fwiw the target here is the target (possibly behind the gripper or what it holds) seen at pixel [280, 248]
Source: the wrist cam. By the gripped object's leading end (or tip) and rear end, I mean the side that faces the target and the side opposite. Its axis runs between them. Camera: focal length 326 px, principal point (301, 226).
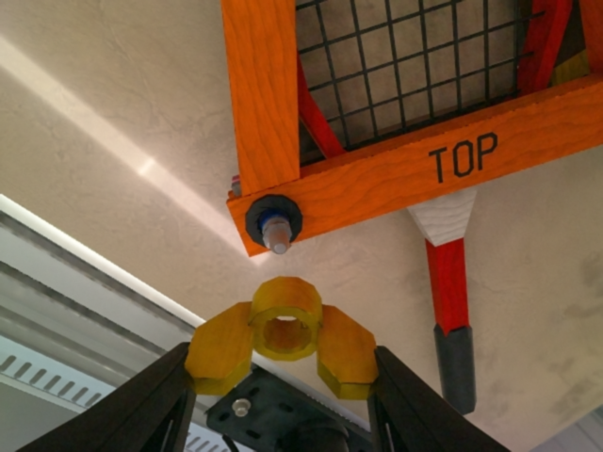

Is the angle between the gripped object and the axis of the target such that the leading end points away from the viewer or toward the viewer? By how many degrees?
toward, 2.0 deg

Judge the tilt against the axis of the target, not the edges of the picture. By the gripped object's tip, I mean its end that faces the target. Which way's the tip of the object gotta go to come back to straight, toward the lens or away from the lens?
Away

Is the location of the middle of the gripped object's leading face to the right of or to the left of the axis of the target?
left

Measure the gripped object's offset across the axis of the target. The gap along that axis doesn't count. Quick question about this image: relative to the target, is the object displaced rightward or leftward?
It's displaced leftward.

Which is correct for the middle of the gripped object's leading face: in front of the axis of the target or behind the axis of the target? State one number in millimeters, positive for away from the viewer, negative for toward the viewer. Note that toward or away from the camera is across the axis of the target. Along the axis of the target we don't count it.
+6

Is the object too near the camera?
No

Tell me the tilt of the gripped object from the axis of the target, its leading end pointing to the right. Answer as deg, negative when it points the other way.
+9.5

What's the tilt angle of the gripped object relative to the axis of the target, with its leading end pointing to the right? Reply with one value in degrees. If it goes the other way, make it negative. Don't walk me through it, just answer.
+9.5

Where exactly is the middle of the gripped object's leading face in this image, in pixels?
(287, 302)

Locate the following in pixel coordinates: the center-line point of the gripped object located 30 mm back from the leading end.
(282, 386)

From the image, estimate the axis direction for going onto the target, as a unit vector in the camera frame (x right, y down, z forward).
[-0.16, -0.42, 0.89]

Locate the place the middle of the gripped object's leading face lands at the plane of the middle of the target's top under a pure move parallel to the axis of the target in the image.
(279, 263)

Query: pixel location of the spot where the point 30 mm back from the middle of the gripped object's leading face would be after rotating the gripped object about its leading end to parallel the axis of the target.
(301, 380)
